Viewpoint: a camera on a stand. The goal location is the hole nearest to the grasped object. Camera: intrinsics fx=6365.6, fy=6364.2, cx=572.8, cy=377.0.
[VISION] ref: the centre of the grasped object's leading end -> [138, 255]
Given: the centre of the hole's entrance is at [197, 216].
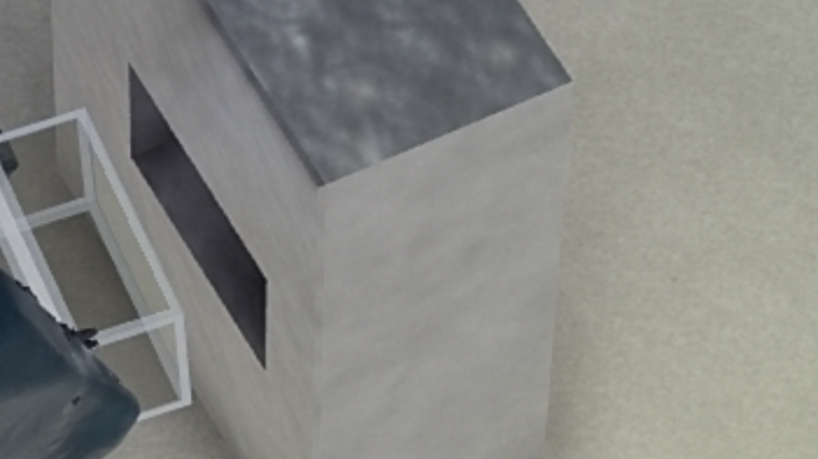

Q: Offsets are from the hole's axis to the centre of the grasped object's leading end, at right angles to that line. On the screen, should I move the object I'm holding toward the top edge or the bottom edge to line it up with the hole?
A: top
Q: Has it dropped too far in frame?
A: Yes
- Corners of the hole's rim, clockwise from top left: [128, 61], [267, 279], [266, 372], [130, 156]
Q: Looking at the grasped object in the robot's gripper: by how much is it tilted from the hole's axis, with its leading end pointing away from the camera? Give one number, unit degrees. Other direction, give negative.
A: -5
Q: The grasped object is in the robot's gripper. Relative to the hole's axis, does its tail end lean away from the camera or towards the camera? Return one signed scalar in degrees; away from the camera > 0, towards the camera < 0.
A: 5
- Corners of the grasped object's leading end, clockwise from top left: [85, 107], [183, 312], [191, 403], [94, 199]
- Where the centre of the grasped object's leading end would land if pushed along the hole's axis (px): [193, 232]
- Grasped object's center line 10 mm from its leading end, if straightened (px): [49, 292]
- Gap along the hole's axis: 6.3 mm
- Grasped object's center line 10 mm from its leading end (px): [45, 285]
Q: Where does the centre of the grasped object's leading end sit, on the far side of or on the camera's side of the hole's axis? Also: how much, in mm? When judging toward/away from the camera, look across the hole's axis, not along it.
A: 3.7 mm to the far side
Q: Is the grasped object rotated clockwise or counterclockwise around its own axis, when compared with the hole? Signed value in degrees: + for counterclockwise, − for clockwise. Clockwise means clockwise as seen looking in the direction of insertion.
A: 4
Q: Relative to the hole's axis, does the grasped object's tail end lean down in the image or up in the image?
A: Up
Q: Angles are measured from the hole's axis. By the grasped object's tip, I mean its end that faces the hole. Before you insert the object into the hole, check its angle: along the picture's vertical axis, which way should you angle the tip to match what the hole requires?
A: Up
